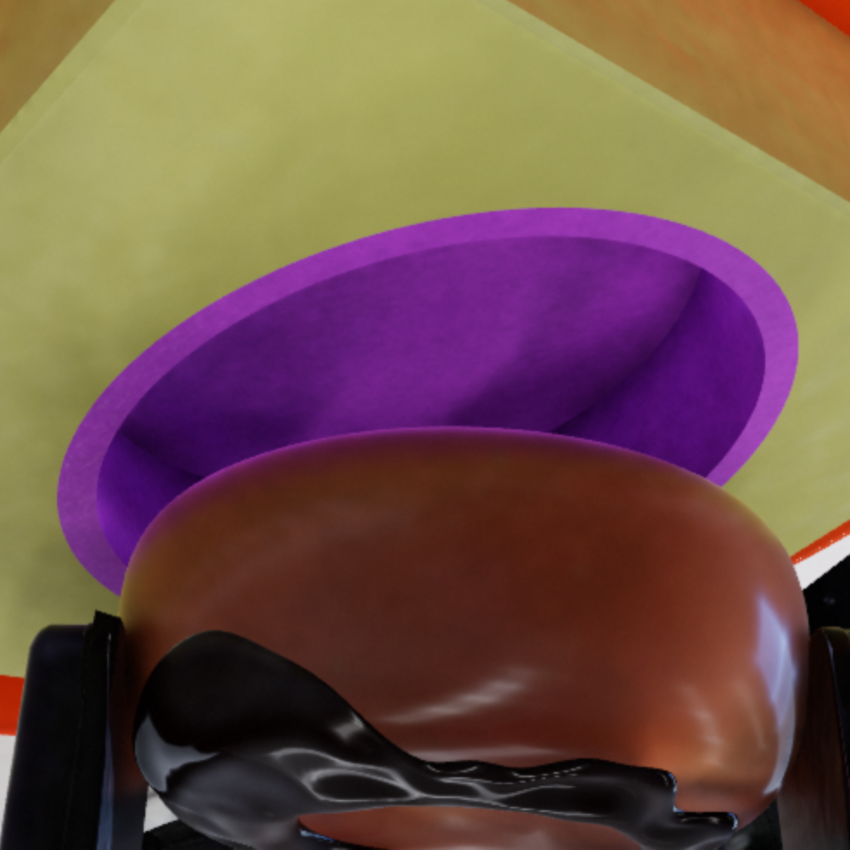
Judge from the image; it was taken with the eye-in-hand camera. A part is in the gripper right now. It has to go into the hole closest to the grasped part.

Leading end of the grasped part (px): (465, 538)
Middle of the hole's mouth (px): (443, 461)
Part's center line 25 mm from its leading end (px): (459, 814)
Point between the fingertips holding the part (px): (465, 624)
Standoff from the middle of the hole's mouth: 7.1 mm
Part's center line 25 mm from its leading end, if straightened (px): (538, 796)
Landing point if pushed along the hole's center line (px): (447, 474)
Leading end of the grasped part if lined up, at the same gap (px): (461, 526)
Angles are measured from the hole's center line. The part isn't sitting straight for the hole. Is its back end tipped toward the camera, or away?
Away
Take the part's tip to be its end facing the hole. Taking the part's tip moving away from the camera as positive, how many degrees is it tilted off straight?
-5°
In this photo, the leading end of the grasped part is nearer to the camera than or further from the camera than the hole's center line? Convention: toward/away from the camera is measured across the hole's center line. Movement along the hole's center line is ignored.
Further
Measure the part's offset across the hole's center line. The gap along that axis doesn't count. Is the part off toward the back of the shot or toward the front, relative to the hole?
Toward the back
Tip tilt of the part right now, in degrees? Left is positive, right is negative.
-16°
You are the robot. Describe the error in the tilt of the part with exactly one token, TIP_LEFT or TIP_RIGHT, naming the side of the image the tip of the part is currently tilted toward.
TIP_RIGHT
